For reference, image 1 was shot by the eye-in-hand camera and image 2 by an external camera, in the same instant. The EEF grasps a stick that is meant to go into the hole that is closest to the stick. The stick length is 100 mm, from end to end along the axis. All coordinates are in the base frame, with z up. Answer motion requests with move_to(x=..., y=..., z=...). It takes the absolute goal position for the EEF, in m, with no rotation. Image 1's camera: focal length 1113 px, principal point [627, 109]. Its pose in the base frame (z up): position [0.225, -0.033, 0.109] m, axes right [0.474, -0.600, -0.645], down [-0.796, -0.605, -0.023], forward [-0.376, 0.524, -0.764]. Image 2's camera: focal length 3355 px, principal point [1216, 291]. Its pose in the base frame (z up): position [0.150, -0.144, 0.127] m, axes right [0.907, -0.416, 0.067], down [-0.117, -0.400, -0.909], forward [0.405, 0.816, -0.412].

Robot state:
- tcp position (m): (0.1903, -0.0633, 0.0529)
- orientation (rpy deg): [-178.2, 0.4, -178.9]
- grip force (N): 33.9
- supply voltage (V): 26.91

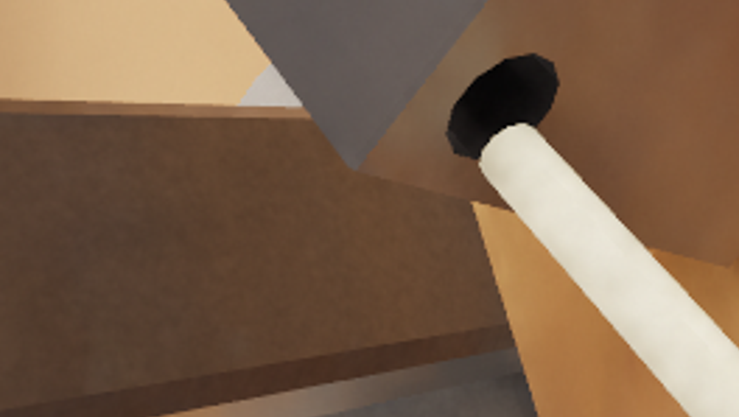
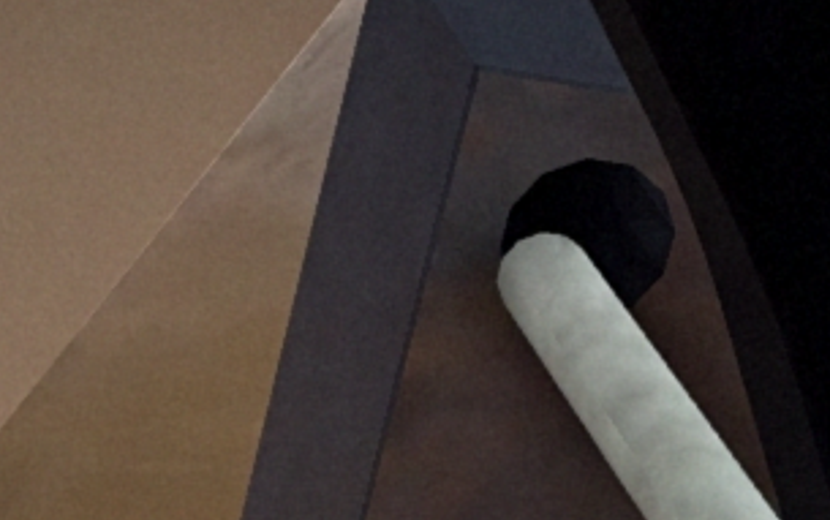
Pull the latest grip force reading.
33.9 N

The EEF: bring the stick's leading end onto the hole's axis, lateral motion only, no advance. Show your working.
Now at (0.1903, -0.0633, 0.0529)
Move by (0.0028, 0.0000, 0.0010)
x: 0.1903 + 0.0028 = 0.1931
y: -0.0633 + 0.0000 = -0.0633
z: 0.0529 + 0.0010 = 0.0539
Final answer: move_to(x=0.1931, y=-0.0633, z=0.0539)
